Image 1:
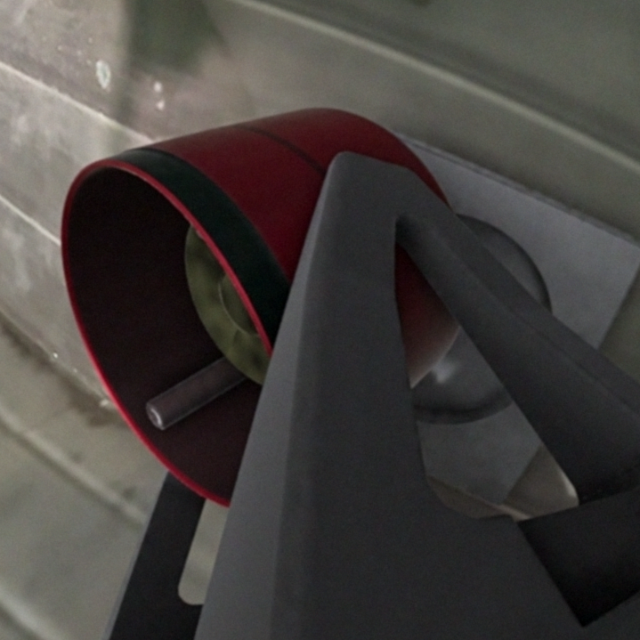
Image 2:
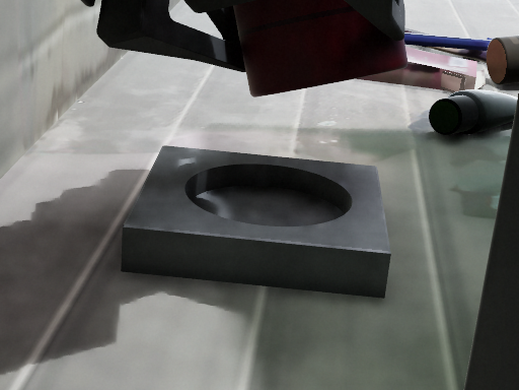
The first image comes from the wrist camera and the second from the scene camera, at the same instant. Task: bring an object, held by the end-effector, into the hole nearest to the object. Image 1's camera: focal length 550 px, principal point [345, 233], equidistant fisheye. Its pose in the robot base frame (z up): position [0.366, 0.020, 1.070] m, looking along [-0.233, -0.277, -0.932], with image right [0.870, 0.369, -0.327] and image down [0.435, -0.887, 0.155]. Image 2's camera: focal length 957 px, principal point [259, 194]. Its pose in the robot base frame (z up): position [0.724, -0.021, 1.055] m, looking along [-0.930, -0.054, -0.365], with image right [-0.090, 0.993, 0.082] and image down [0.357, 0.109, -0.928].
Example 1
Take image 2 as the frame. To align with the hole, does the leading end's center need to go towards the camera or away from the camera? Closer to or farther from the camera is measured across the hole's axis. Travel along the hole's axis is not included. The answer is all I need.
towards

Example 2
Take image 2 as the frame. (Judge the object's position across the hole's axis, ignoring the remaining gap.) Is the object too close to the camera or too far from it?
Too far

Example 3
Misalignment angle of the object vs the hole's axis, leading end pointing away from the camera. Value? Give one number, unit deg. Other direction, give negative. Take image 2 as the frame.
-13.9
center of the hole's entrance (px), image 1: [439, 324]
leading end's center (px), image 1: [337, 253]
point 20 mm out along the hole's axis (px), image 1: [426, 348]
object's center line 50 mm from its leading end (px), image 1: [153, 350]
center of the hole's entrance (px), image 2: [268, 192]
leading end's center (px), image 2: [329, 82]
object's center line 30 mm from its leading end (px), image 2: [316, 10]
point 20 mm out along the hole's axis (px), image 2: [273, 145]
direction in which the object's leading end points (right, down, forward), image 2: [0.19, 0.98, 0.11]
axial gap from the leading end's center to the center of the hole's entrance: 41 mm
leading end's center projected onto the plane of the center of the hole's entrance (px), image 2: [319, 175]
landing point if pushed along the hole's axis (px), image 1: [384, 227]

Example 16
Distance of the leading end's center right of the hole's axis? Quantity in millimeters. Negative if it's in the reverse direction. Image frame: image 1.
-17

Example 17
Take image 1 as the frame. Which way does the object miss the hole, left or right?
left

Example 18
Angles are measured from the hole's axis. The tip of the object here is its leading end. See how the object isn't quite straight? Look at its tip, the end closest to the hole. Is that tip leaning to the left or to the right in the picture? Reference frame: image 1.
Right

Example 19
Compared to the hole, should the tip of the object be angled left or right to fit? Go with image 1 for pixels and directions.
Left.
